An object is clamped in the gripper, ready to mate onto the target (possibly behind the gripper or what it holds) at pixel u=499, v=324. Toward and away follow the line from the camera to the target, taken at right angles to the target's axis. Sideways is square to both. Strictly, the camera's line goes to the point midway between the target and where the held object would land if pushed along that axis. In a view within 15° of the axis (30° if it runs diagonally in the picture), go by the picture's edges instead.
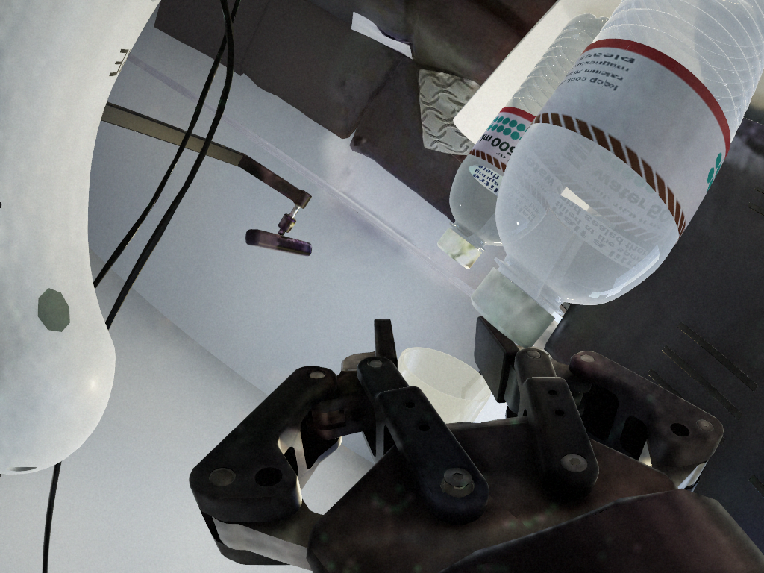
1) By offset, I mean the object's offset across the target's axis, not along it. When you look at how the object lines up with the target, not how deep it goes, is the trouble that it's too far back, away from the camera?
Yes
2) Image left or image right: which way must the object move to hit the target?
Image right
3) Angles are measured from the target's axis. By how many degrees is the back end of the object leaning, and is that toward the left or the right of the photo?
13.7°, toward the right.
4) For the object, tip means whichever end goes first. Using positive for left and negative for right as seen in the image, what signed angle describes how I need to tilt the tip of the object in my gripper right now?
-13.7°
